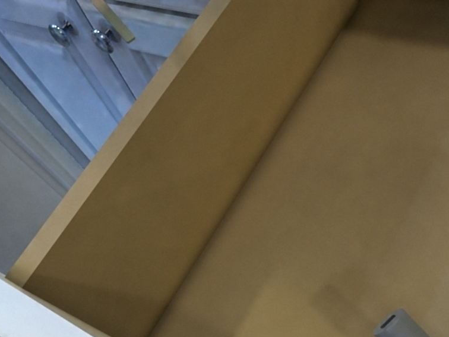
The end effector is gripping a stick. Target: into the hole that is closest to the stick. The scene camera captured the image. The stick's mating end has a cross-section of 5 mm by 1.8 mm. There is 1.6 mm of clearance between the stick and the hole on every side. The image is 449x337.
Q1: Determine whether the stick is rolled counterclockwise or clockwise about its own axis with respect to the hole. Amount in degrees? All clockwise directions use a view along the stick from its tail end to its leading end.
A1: Can't tell exactly from this view: somewhere between 4° clockwise and 36° counterclockwise. A closer look or another angle would help.

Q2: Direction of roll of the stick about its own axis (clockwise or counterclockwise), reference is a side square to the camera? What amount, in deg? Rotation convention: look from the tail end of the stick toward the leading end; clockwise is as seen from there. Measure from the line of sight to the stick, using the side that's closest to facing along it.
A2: Unclear from this view: somewhere between 19° clockwise and 22° counterclockwise. I'd look again from closer, or from another side.

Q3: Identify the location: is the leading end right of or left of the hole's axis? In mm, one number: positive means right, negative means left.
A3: 3

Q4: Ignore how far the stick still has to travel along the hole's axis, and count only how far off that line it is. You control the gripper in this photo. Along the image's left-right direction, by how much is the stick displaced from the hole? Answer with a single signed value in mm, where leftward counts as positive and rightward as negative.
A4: -3 mm

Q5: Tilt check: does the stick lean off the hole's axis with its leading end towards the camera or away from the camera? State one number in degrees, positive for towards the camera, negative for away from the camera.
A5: 6

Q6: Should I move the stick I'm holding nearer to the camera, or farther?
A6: I should move it nearer.

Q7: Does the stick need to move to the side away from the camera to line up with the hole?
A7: No

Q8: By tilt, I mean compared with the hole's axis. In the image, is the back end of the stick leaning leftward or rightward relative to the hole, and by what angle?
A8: Rightward, 2°

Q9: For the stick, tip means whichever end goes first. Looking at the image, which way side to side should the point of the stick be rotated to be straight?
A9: Right

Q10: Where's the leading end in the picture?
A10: (131, 40)

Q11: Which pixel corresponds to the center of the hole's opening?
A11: (387, 321)

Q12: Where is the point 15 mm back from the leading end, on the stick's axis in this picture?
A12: (111, 16)

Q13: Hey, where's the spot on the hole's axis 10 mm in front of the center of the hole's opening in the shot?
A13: (371, 303)

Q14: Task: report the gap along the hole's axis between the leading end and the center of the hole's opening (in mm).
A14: 164
